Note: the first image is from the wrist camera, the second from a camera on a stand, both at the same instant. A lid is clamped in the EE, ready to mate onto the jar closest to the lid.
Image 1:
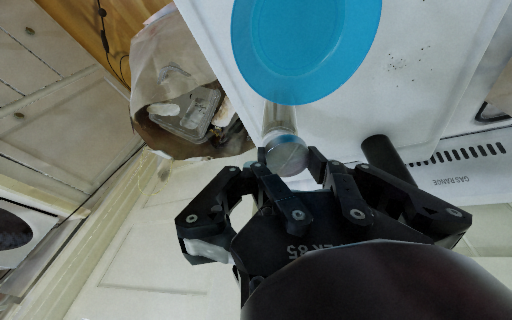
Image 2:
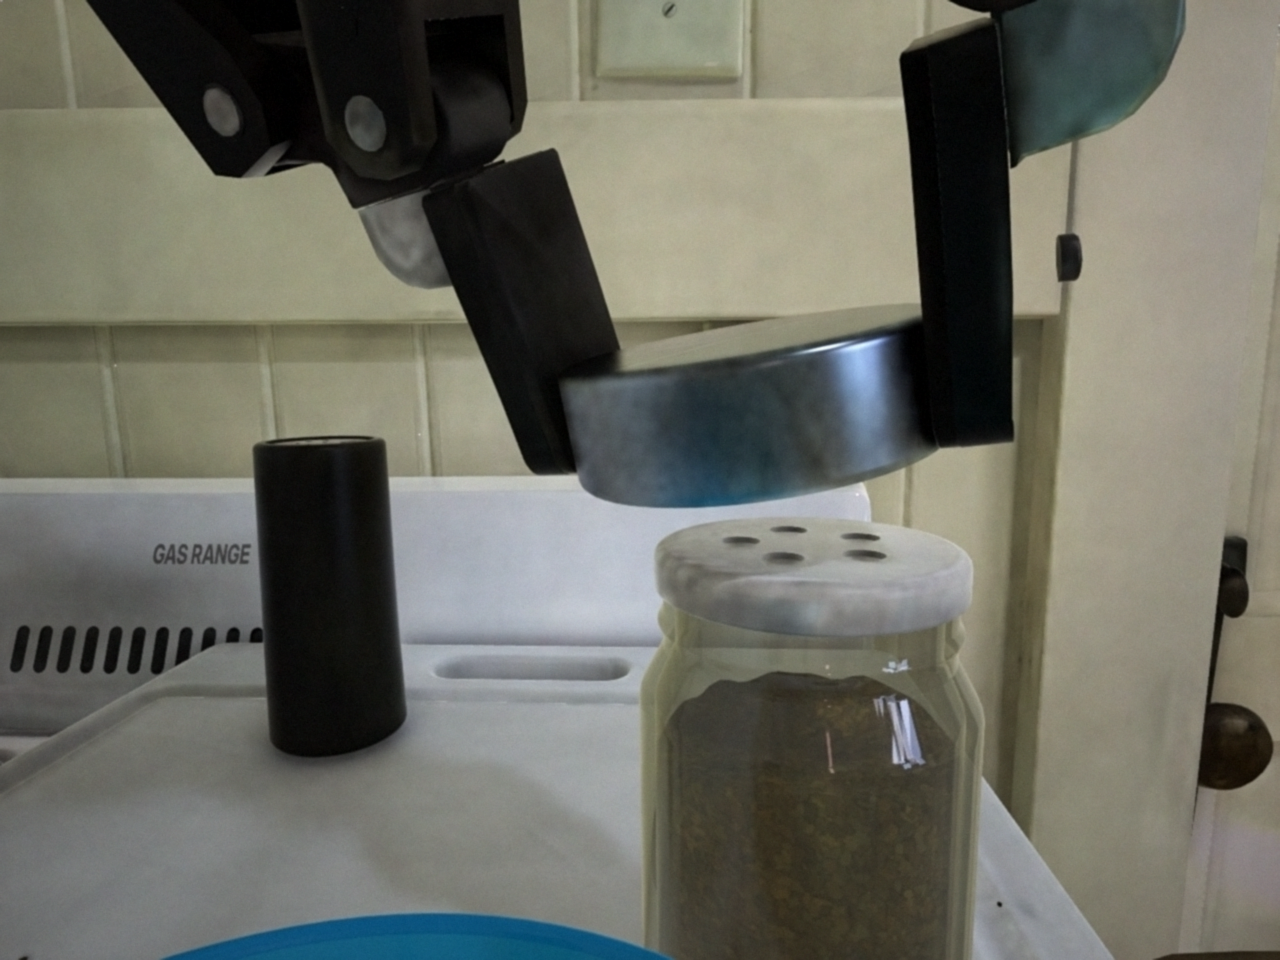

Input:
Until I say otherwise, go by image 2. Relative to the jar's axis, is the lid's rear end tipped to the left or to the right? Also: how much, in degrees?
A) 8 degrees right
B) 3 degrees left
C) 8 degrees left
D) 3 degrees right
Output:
C
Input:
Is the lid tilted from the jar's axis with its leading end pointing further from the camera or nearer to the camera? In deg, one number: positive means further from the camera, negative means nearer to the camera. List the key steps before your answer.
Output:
If it were straight, the lid would be seen about 84° from end-on
It's seen about 77° from end-on
Its rear end leans 84 - 77 = 7° nearer to the camera, so its leading end points further from the camera
So: 7
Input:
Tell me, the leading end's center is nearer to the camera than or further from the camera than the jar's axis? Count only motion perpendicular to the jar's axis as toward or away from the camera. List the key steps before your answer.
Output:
Image 2: leading end at (758, 450), jar at (806, 543)
Image 1: leading end at (285, 152), jar at (279, 146)
Let g be the gap along the axis, d the offset away from image 2's camera, and s the offset to the right in image 2
s ≈ -6.0 mm
In image 2 it looks 11.2 mm out along the axis: 0.98 g + 0.22 d + 0.01 s = 11.2
In image 1 it looks 6.3 mm out along the axis: 0.7 g + 0.7 d + 0.12 s = 6.3
Solving: g = 11.9 mm, d = -1.9 mm
So: Nearer
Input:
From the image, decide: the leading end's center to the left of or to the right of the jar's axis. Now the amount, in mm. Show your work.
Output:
Leading end at (758, 450), jar at (806, 543)
Gap along the axis ≈ 11.9 mm
Pushed straight on, it lands at (757, 545)
Its miss has a component of 48.9 px to the left
Scale that way ≈ 8.11 px/mm
Offset = 48.9 / 8.11 = 6.0 mm
So: Left, 6.0 mm
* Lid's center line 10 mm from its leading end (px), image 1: (286, 159)
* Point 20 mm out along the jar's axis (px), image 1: (279, 160)
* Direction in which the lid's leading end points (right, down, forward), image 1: [-0.02, -0.64, 0.77]
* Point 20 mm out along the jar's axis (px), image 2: (809, 383)
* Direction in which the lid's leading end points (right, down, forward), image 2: [0.18, 0.95, 0.24]
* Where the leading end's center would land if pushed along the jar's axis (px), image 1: (284, 144)
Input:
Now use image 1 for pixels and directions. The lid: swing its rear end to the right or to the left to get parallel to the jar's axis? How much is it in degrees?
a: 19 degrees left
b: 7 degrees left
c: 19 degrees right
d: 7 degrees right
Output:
b
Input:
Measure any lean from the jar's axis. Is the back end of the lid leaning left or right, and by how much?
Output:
Right, 7°
